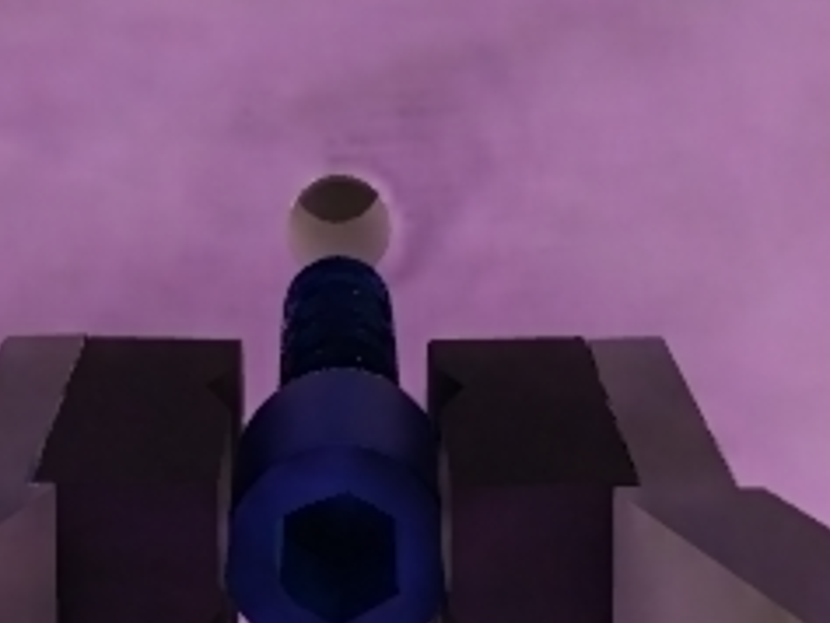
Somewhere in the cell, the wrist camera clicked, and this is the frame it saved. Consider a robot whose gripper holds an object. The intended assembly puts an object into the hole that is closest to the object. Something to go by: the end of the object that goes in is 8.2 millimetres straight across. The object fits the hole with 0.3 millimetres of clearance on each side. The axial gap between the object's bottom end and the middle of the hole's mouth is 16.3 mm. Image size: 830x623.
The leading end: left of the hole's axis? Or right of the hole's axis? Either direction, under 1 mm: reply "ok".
ok
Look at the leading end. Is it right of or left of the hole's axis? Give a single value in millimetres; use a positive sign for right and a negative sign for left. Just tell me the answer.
-0.4
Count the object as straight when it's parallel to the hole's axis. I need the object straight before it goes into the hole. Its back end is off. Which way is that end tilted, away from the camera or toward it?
Away from the camera.
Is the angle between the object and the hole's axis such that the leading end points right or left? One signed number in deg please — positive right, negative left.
1
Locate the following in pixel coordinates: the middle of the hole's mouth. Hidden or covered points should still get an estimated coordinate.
(338, 227)
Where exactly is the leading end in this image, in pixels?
(337, 305)
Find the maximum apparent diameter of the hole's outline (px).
104 px
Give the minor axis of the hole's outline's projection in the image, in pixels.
101 px
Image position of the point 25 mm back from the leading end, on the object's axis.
(335, 529)
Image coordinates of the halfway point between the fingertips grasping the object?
(335, 433)
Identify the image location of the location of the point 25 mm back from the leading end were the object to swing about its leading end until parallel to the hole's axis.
(344, 496)
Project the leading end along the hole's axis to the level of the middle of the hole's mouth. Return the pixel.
(334, 225)
